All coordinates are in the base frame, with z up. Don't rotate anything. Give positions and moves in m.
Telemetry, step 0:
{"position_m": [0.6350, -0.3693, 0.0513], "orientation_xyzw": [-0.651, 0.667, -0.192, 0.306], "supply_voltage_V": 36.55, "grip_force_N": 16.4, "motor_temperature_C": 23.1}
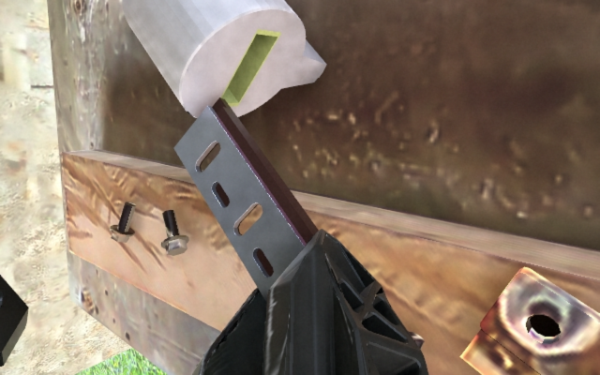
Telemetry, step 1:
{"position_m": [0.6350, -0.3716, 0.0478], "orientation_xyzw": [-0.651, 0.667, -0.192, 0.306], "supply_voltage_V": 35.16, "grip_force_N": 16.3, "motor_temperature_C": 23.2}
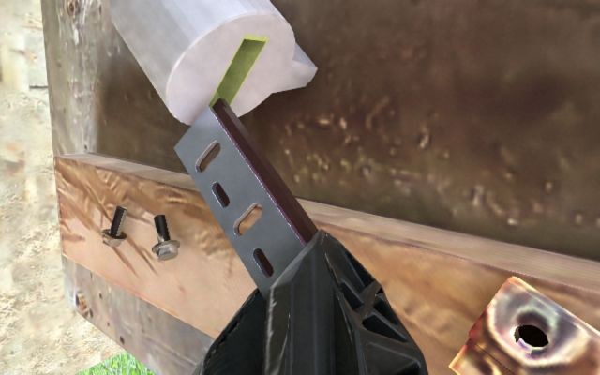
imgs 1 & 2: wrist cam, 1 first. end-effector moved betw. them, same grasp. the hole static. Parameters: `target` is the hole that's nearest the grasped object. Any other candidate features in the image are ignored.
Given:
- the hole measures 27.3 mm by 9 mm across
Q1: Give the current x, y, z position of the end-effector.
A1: [0.6350, -0.3716, 0.0478]

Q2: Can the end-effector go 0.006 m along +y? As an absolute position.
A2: [0.6350, -0.3656, 0.0478]

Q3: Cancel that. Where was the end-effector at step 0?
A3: [0.6350, -0.3693, 0.0513]
